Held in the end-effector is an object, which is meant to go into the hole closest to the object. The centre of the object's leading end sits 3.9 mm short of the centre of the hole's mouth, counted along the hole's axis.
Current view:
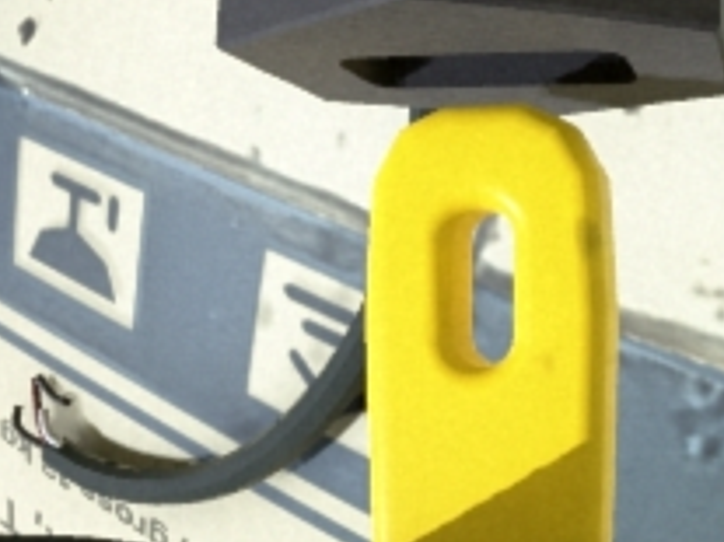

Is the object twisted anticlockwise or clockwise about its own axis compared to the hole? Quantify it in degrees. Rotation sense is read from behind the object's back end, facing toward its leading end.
Anticlockwise, 2°

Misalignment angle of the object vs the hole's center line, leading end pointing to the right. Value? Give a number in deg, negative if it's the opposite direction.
-2

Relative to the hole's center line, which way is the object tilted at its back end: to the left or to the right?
Right

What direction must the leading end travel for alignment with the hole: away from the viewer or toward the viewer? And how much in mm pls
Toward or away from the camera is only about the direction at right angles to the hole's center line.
0 mm

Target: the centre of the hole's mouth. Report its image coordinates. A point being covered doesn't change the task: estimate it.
(489, 70)

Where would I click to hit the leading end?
(491, 110)

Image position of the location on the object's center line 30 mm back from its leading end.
(492, 415)

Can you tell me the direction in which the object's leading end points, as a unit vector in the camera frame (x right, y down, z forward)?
[0.00, -1.00, 0.01]

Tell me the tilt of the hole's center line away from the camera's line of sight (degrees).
78°

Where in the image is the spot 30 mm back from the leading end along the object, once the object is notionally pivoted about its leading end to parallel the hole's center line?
(482, 415)

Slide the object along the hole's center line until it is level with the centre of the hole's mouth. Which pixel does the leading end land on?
(492, 71)
